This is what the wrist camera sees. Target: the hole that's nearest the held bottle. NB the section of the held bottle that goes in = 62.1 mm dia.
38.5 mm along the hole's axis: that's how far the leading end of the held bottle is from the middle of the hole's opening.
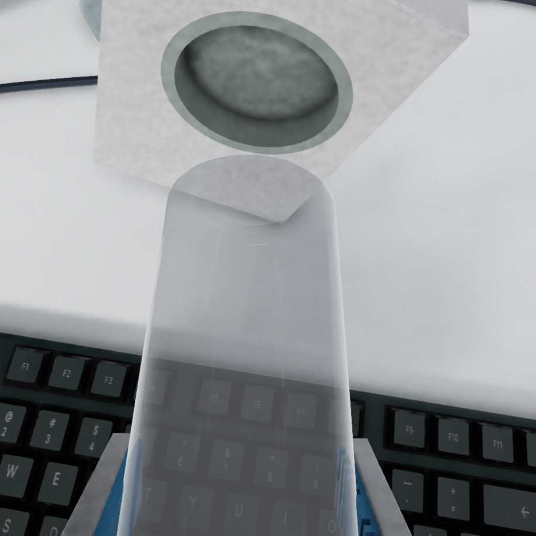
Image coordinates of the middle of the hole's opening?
(255, 95)

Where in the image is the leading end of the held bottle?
(251, 201)

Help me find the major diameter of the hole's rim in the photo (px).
167

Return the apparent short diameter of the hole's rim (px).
118

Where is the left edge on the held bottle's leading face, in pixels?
(174, 193)

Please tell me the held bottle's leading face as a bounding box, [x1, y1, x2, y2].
[174, 151, 328, 238]

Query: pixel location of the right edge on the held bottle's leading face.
(325, 208)

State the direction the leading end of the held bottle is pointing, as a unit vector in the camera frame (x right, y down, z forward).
[0.03, -0.87, 0.49]

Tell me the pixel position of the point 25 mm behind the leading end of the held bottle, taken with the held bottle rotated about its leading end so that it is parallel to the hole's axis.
(239, 261)

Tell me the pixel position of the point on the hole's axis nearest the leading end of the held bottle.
(236, 178)

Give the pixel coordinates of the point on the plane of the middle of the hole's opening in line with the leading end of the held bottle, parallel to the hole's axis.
(267, 121)

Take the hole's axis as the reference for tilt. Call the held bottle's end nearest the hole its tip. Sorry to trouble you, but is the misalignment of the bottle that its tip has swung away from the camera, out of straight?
Yes

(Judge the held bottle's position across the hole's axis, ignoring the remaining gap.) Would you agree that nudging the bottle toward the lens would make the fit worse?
No

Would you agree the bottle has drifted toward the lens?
No

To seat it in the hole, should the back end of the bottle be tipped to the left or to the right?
left

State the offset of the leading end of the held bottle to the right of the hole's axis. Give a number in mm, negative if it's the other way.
6.8
